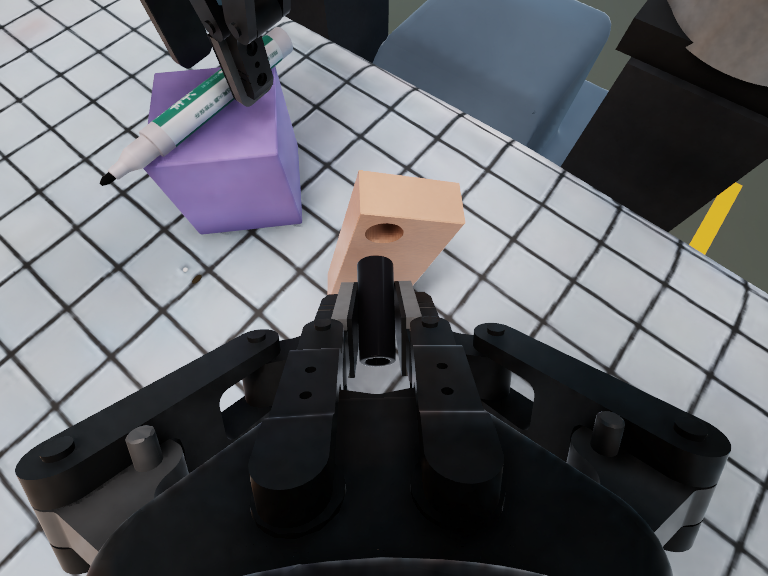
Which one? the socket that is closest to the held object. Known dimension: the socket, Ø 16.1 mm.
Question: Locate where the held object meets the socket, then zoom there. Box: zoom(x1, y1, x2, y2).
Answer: zoom(310, 170, 550, 410)
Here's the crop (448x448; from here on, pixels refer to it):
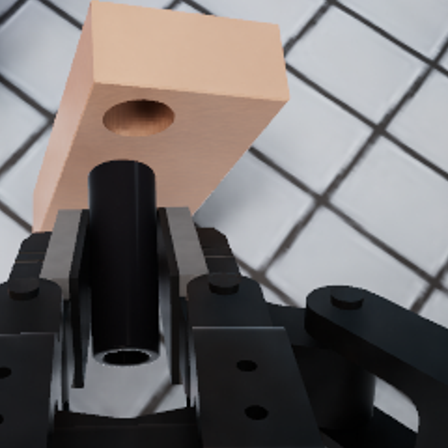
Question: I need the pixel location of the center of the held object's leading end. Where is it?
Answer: [121, 176]
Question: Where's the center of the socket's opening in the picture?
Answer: [138, 118]
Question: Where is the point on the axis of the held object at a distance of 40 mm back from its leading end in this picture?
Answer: [126, 351]
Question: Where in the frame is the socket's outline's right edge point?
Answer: [174, 117]
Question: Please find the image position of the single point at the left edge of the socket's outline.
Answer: [102, 120]
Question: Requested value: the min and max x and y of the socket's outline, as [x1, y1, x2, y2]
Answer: [102, 99, 174, 136]
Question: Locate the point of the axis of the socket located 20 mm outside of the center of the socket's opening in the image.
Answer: [143, 201]
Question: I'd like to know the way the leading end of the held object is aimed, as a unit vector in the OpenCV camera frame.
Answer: [-0.03, -0.88, 0.47]
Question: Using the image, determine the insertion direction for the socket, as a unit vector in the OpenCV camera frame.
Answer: [-0.05, -0.92, 0.38]
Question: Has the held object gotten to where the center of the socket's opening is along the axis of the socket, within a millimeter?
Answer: No
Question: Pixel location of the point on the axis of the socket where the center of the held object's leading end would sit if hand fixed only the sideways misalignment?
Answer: [141, 167]
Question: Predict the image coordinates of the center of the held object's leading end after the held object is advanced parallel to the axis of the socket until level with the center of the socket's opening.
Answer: [119, 129]
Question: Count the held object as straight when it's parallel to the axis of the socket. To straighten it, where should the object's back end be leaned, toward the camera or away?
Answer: It should be leaned away from the camera.
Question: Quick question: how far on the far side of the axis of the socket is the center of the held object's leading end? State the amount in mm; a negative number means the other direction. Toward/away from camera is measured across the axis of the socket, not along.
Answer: +4.2
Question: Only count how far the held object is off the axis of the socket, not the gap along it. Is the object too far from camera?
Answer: Yes
